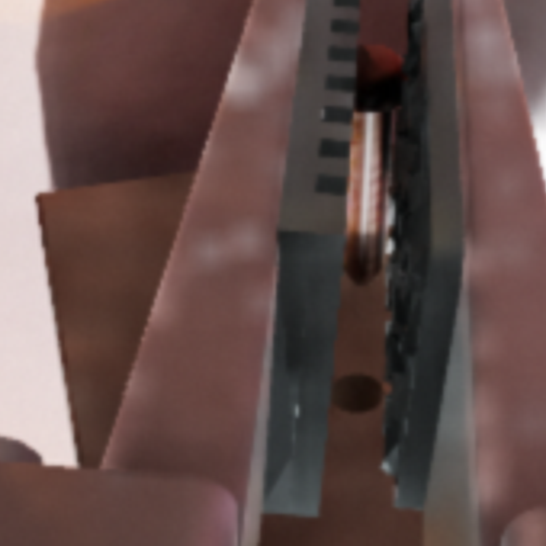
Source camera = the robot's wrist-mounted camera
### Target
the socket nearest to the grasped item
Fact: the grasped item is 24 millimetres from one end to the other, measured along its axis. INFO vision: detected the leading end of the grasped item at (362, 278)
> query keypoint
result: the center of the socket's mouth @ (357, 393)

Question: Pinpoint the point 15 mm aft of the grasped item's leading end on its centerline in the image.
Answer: (367, 149)
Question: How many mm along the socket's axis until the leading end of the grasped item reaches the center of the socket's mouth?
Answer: 13 mm
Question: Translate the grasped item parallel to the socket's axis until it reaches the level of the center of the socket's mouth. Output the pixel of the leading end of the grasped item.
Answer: (357, 379)
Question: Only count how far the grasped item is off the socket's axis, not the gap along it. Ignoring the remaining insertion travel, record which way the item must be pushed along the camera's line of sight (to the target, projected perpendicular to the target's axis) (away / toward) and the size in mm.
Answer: Toward, 2 mm
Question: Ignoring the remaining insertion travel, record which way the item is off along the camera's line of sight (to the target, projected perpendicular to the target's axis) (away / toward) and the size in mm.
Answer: Away, 2 mm
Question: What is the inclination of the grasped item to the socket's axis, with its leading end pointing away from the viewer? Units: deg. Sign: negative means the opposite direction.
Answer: +1
